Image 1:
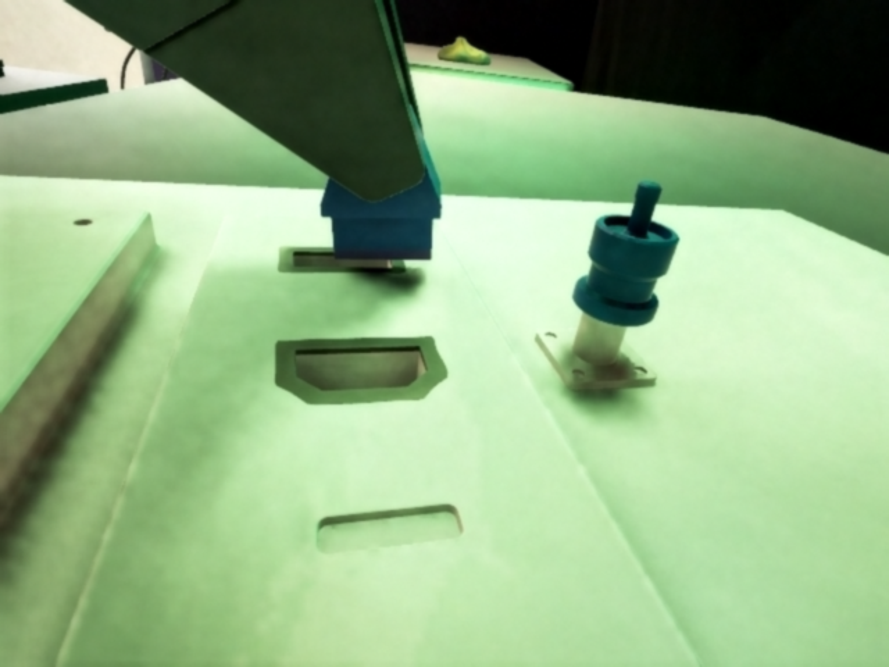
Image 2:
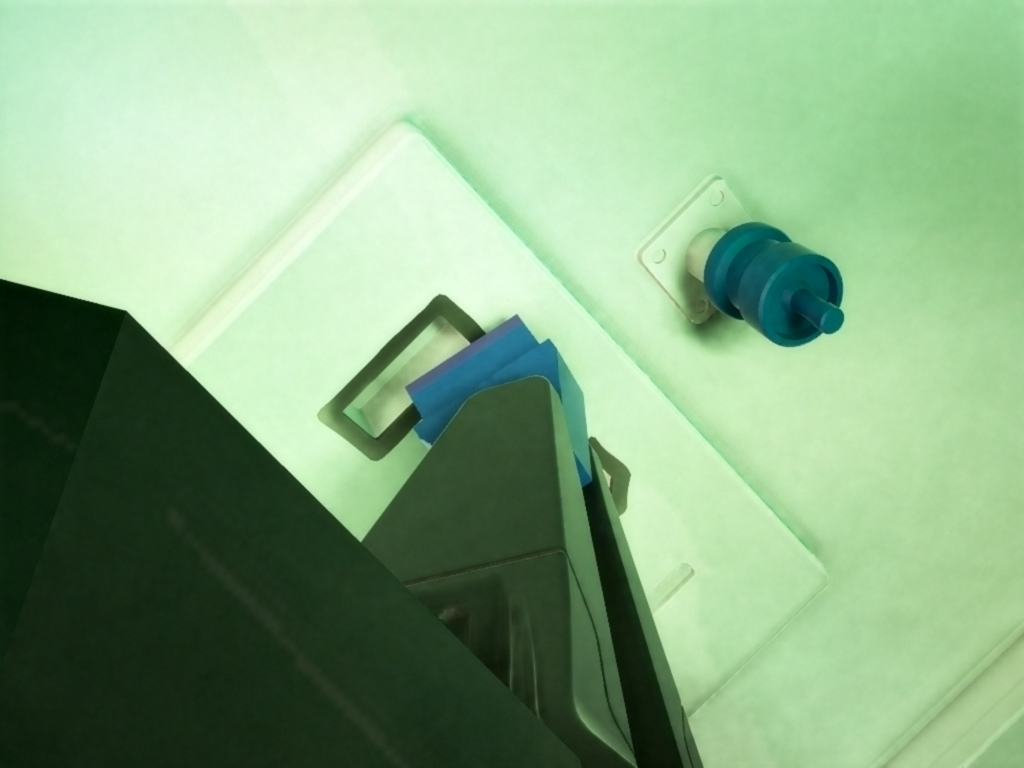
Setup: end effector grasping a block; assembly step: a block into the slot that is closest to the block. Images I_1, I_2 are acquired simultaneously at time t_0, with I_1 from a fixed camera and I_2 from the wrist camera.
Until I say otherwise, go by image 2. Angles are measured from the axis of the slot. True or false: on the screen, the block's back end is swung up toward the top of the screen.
False
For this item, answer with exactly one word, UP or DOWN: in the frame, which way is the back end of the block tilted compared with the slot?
DOWN
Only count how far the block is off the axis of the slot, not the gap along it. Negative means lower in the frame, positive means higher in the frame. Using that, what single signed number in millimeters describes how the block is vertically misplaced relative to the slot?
+2.3 mm
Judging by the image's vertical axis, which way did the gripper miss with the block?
Up
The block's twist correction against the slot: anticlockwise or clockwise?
The twist correction is anticlockwise.
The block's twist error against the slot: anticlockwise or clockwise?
The twist error is clockwise.
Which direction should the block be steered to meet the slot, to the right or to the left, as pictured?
It should be steered to the left.
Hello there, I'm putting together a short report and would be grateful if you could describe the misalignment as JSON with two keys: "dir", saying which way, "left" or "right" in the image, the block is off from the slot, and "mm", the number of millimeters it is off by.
{"dir": "right", "mm": 8.1}
